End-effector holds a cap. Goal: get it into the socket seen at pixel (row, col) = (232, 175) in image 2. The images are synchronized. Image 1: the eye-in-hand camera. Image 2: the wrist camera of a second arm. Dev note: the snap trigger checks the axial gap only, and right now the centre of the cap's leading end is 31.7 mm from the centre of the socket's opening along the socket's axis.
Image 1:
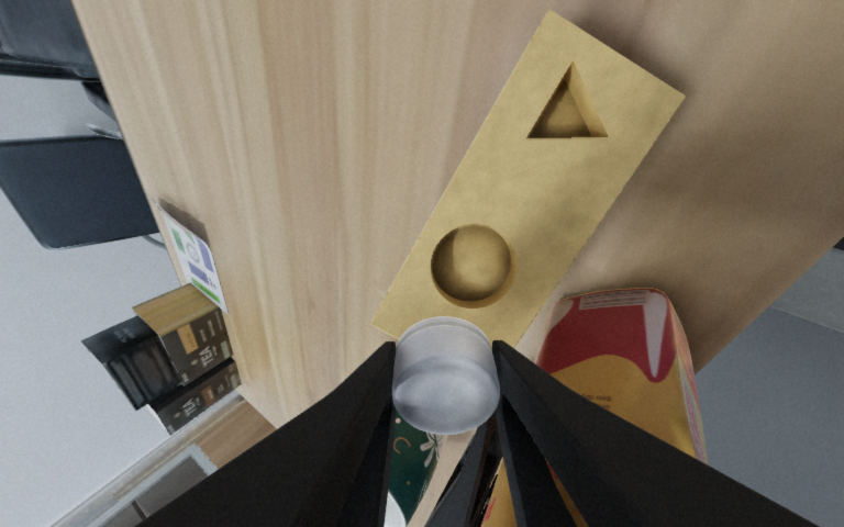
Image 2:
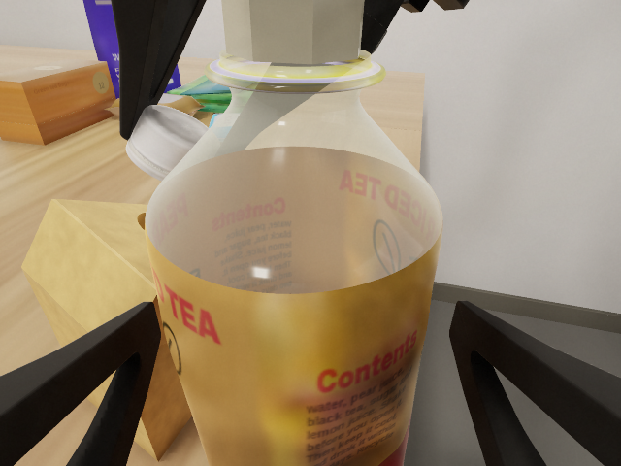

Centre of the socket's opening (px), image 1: [473, 267]
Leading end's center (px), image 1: [443, 357]
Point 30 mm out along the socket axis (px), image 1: [486, 287]
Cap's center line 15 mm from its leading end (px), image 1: [445, 396]
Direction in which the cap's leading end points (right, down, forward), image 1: [0.02, -0.40, 0.92]
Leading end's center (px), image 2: [167, 163]
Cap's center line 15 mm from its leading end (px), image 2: [184, 129]
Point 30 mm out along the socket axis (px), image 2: [205, 175]
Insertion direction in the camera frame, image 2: [-0.52, 0.83, 0.20]
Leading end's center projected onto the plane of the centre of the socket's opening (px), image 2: [131, 233]
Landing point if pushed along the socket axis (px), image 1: [440, 319]
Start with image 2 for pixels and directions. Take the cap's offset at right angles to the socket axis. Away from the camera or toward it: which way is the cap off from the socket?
toward
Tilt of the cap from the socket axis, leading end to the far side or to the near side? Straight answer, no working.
Far side
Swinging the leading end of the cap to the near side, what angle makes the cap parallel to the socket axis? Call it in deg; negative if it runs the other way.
13
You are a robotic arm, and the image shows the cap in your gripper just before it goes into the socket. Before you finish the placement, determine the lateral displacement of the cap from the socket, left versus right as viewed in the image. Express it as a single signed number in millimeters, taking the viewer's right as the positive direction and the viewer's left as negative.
-14.9 mm
